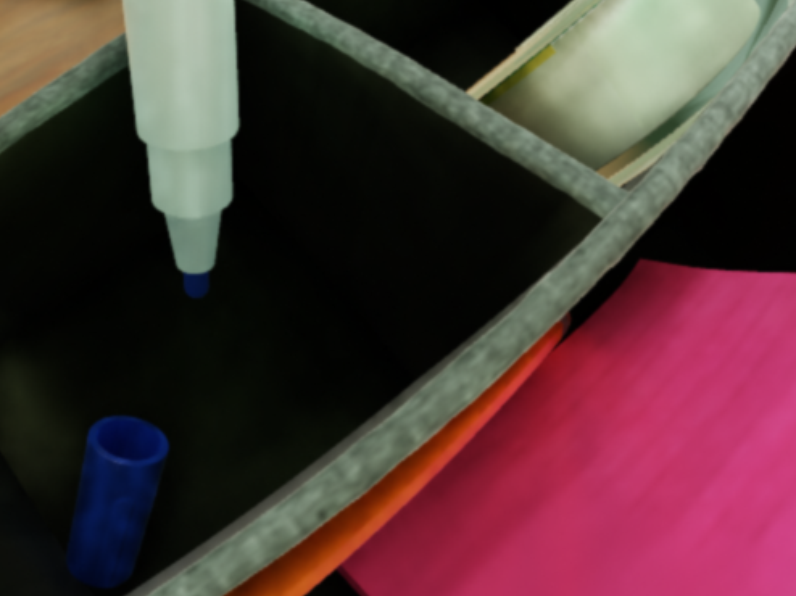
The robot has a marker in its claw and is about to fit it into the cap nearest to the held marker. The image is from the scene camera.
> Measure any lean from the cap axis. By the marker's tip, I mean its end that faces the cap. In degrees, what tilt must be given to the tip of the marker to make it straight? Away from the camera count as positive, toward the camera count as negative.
-14°

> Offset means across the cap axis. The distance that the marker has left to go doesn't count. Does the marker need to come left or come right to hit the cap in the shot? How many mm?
Left, 5.6 mm

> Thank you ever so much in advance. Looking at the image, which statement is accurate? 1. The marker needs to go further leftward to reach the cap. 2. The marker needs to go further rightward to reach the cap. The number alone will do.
1

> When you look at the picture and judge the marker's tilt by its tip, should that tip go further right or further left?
The tip should go further left.

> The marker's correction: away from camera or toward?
Away from the camera.

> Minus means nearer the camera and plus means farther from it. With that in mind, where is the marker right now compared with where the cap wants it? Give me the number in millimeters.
-2.2 mm

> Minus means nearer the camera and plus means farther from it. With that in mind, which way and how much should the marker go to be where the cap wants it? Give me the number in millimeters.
+2.2 mm
